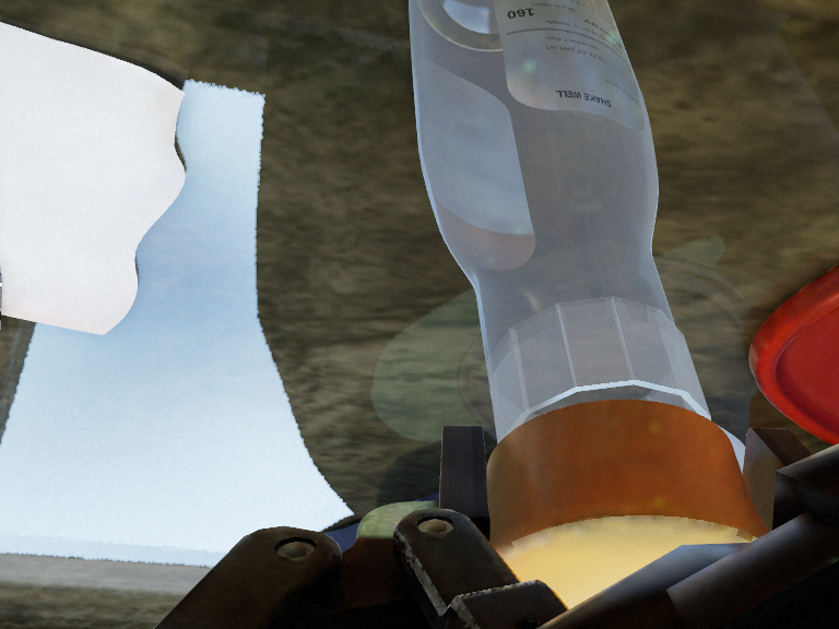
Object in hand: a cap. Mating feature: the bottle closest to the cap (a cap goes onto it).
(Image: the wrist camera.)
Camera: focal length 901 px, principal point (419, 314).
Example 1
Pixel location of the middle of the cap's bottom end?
(608, 469)

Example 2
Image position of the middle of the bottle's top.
(604, 445)

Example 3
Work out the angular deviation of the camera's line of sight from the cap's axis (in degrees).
59.2°

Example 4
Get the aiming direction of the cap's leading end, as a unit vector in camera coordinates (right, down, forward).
[0.03, -0.76, 0.66]

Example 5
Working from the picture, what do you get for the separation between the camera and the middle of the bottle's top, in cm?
17.8 cm

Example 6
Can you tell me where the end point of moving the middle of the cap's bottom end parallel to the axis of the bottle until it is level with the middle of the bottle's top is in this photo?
(602, 440)

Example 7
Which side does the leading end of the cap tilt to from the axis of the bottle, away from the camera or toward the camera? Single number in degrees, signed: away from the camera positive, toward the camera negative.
-0.2

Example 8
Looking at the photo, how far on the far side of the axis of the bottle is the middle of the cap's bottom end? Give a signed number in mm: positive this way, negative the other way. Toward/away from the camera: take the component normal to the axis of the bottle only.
-1.7

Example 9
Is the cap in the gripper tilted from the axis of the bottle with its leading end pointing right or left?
Right

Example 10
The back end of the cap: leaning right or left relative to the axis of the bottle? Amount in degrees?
Left, 4.8°
